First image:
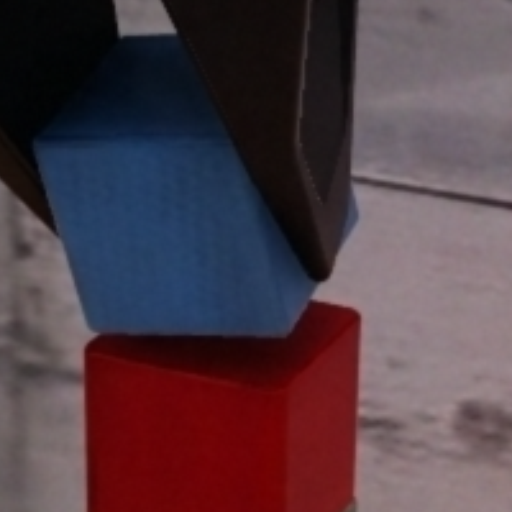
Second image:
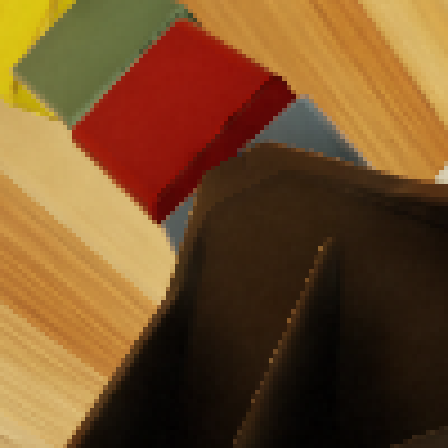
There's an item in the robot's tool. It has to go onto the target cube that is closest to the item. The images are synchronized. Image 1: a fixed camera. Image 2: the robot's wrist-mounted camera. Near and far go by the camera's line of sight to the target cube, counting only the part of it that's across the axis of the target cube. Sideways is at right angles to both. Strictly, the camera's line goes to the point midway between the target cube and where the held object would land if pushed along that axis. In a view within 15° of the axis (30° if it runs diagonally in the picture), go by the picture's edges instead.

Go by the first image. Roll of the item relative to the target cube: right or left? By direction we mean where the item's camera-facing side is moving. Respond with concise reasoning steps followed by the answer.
Across its leading end, its midline runs from (129, 276) to (328, 278)
Matched to the target cube, that would run from (132, 273) to (326, 281)
So it's rolled about 3° right
So: Right
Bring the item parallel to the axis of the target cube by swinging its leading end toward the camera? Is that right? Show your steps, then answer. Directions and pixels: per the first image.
If it were straight, the item would be seen about 67° from end-on
It's seen about 61° from end-on
Its rear end leans 67 - 61 = 6° toward the camera, so its leading end points away from the camera
So: Yes
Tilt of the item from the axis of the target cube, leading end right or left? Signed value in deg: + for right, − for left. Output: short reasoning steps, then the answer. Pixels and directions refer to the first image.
Leading end at (227, 277)
20 mm back along its center line: (192, 145)
If it were straight, that would be at (228, 134)
The difference has a component of 35.9 px left
At about 7.8 px/mm, that's 35.9 / 7.8 = 4.6 mm
Its rear end leans asin(4.6 / 20) = 13° that way, so its leading end points right
So: 13
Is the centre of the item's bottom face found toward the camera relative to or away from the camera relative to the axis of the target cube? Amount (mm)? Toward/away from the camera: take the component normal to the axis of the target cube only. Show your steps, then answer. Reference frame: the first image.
The first image: leading end at (227, 277), target cube at (225, 328)
The second image: leading end at (286, 213), target cube at (259, 192)
Let g be the gap along the axis, d the offset away from the first image's camera, and s the offset to the right in the first image
s ≈ 0.2 mm
In the first image it looks 6.7 mm out along the axis: 0.91 g + 0.42 d = 6.7
In the second image it looks -0.1 mm across the axis (down is positive): -0.95 d - 0.3 s = -0.1
Solving: g = 7.3 mm, d = 0.0 mm
So: 0.0 mm
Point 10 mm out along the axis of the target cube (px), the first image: (226, 259)
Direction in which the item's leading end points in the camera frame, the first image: [0.19, 0.82, 0.54]
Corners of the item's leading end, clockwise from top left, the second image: (155, 222), (302, 89), (408, 203), (272, 324)
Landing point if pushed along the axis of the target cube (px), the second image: (260, 192)
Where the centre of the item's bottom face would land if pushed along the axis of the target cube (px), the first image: (226, 328)
